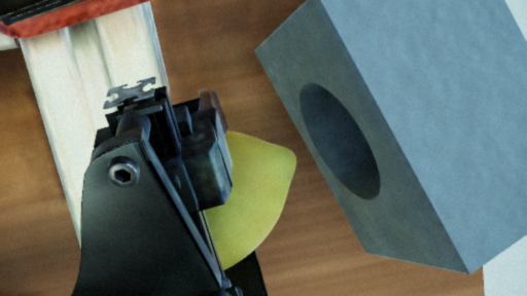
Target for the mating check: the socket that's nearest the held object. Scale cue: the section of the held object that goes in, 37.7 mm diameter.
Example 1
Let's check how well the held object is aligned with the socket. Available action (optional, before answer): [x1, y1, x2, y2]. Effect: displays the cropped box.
[180, 0, 430, 250]
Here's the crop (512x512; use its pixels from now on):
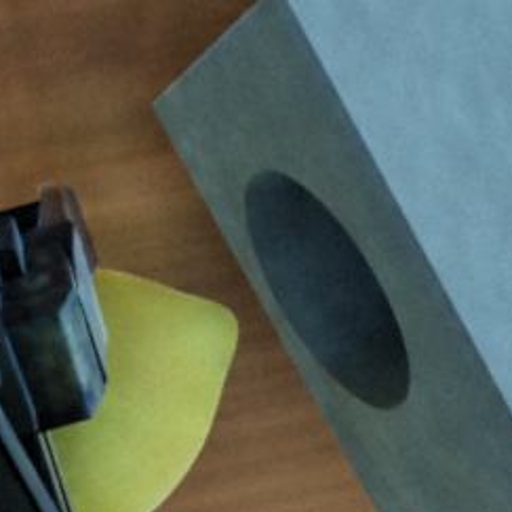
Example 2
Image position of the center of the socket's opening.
(322, 292)
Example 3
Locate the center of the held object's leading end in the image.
(235, 318)
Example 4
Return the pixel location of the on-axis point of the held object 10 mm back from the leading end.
(173, 349)
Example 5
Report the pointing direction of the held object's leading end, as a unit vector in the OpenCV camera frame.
[0.89, -0.45, 0.06]
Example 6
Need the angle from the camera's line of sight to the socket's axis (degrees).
69
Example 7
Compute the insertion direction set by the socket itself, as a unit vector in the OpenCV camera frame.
[0.84, -0.48, 0.25]
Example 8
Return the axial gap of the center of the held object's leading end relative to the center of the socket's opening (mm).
12
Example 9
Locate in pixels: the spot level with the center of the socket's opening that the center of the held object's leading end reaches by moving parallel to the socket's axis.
(305, 276)
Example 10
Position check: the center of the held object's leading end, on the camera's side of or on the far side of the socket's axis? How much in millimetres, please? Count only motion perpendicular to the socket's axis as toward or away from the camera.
3 mm to the far side
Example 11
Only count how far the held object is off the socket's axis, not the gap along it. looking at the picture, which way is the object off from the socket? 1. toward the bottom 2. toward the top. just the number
2
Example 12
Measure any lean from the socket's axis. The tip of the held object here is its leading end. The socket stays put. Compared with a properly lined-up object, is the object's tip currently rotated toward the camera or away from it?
The tip is rotated 11° toward the camera.
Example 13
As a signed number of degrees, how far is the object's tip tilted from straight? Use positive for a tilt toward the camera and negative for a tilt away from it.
+11°
